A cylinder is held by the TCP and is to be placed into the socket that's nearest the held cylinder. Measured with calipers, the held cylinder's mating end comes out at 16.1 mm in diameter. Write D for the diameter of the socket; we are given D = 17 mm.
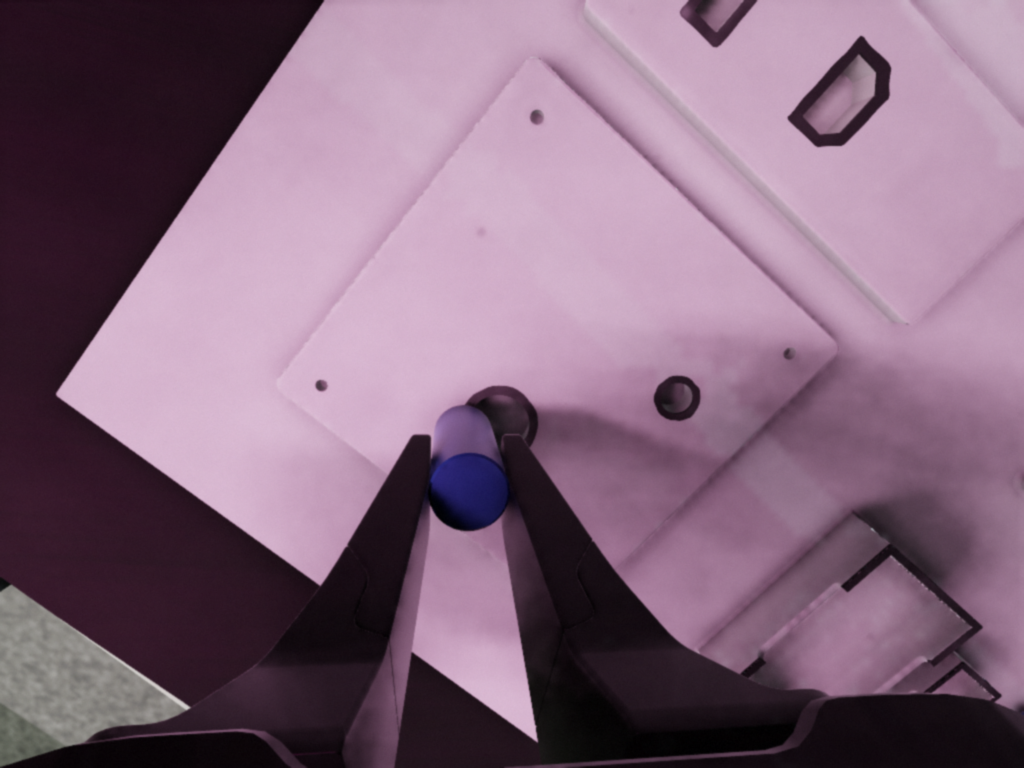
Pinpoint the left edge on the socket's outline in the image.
x=468, y=418

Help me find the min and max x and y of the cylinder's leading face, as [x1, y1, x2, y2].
[434, 404, 492, 461]

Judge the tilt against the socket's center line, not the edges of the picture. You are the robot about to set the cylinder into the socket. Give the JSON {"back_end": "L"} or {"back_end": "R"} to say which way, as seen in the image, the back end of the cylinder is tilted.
{"back_end": "R"}

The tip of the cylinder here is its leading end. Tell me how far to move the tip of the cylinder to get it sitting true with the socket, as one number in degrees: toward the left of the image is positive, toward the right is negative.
-6°

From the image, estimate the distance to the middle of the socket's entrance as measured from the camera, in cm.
16.5 cm

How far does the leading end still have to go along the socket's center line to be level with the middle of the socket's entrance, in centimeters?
0.16 cm

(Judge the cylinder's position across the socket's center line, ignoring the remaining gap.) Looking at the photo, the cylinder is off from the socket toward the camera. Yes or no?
No

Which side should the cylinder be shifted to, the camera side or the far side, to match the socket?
The camera side, 4.0 mm.

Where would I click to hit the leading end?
x=463, y=433

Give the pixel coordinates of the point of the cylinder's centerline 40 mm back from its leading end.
x=467, y=477

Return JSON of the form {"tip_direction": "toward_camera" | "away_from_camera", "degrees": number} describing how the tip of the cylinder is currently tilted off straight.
{"tip_direction": "away_from_camera", "degrees": 7}

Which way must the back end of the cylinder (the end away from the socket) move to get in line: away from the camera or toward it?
Away from the camera

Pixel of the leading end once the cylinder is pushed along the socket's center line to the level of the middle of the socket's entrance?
x=463, y=431

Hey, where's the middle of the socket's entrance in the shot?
x=498, y=424

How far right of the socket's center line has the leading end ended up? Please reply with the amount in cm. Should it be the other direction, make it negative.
-0.93

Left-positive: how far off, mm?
9.3 mm

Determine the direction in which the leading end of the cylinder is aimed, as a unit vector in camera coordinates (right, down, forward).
[-0.10, -0.15, 0.98]

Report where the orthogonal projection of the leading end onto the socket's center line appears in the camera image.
x=498, y=426
